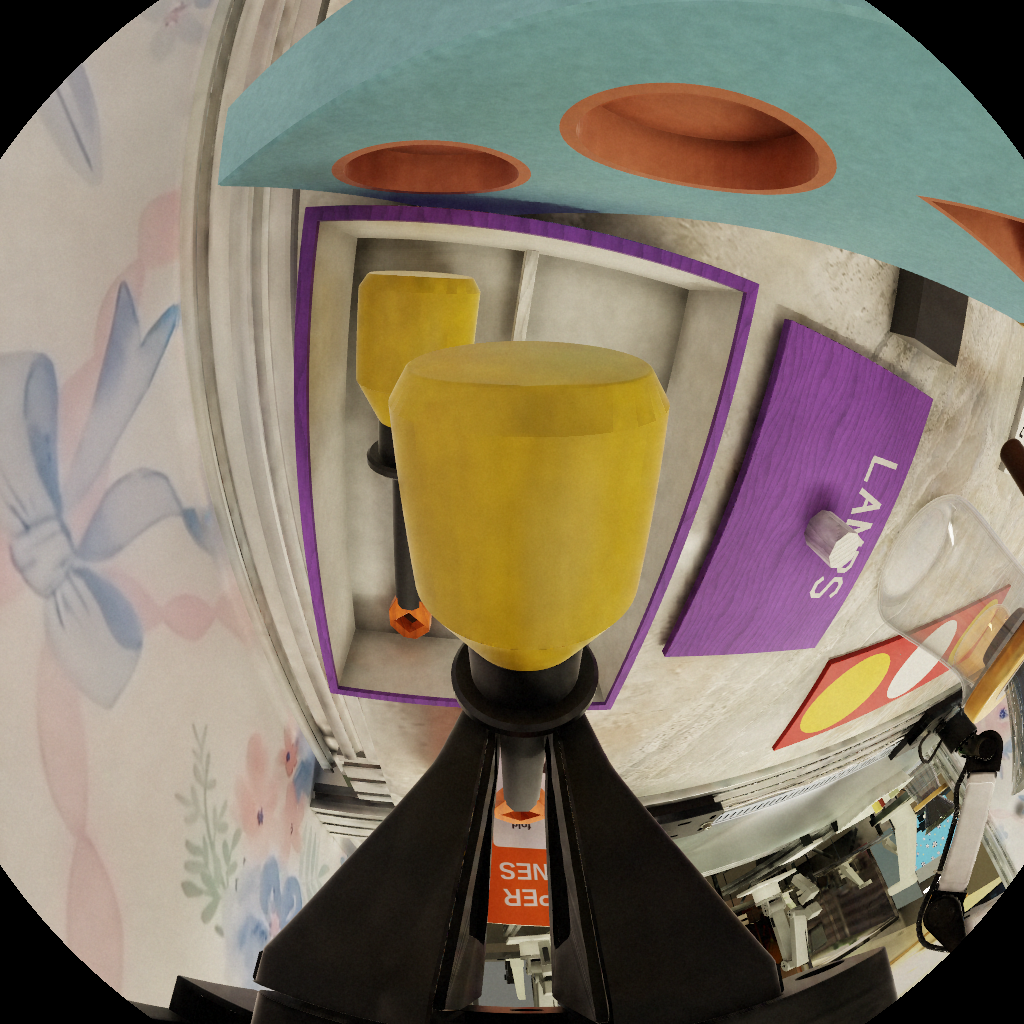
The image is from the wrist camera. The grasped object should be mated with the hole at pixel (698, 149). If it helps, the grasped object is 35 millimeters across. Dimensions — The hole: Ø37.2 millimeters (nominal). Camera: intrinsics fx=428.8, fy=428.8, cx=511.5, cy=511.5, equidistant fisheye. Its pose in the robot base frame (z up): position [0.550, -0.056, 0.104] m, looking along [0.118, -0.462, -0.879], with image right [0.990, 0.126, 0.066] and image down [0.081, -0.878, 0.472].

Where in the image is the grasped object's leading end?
[529, 357]
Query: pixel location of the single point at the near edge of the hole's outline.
[722, 98]
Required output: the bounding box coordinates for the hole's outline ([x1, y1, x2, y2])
[576, 92, 819, 189]
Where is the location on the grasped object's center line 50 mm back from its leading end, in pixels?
[525, 642]
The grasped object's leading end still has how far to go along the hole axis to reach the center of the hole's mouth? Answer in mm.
36.0 mm
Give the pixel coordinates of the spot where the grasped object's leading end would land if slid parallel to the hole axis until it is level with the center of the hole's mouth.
[550, 89]
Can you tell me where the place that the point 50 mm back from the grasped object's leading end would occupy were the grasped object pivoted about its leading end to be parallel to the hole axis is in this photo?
[504, 652]
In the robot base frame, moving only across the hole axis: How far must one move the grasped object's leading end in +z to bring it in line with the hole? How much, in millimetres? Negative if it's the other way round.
-9.1
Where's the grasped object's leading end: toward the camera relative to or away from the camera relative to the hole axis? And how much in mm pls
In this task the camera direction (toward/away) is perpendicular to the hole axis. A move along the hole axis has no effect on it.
Toward, 15.9 mm
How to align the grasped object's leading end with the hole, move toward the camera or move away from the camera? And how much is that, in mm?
Away, 15.9 mm
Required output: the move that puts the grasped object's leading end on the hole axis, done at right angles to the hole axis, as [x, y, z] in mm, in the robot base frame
[23.9, 1.3, -9.1]
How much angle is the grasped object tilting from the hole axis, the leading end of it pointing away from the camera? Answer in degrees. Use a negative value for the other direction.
-4
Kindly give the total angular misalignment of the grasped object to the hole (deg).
5 degrees
